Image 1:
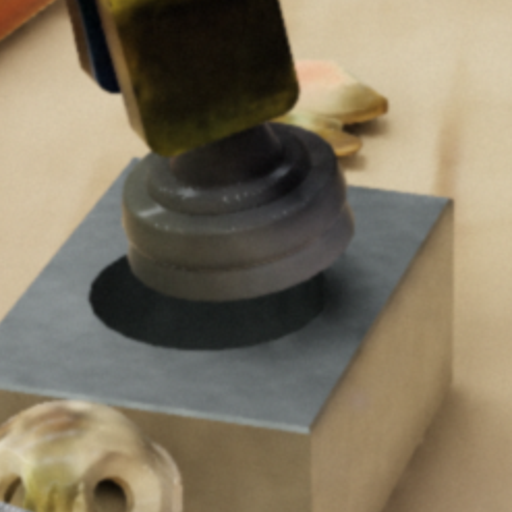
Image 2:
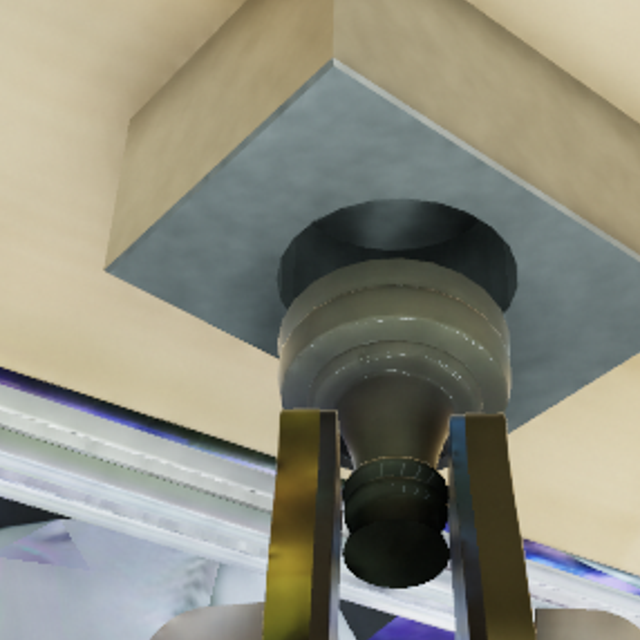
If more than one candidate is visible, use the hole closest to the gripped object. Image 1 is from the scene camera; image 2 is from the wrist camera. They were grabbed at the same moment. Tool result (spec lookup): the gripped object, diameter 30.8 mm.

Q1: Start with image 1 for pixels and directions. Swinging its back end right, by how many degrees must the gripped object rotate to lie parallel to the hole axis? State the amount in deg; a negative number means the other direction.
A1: 8
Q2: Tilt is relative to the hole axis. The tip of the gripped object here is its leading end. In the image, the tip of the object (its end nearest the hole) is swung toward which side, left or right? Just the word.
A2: right
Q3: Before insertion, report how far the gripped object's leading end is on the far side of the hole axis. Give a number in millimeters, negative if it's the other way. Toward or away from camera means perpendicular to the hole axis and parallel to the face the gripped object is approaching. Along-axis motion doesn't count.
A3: 1.2
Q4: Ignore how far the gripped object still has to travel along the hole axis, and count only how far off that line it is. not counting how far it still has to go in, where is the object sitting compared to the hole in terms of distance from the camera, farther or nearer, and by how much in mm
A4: farther, 1.2 mm
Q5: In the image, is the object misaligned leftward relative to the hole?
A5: No
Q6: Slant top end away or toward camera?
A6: away
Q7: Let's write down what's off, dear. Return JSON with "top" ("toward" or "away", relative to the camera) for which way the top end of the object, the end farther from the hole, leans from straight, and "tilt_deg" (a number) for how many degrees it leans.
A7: {"top": "toward", "tilt_deg": 4}
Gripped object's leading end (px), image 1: (241, 238)
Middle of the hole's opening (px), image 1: (209, 292)
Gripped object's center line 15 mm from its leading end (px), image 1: (223, 143)
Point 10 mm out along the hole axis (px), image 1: (207, 226)
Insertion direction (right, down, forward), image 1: [-0.02, 0.88, 0.47]
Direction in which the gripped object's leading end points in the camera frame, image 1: [0.11, 0.84, 0.53]
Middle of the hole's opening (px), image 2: (397, 282)
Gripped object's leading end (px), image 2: (393, 347)
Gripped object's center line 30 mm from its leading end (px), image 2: (396, 524)
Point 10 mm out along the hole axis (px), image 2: (398, 341)
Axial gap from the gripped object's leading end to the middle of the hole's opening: 7.4 mm
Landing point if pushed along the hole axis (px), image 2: (392, 304)
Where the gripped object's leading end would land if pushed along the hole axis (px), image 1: (242, 287)
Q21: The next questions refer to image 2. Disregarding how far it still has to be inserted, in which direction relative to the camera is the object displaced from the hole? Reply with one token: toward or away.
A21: away
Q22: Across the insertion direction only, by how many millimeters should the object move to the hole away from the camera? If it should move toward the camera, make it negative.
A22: -4.6 mm
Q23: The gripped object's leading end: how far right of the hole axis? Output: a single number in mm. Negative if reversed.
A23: -0.7
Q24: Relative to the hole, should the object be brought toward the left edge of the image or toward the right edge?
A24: It should be brought toward the right edge.
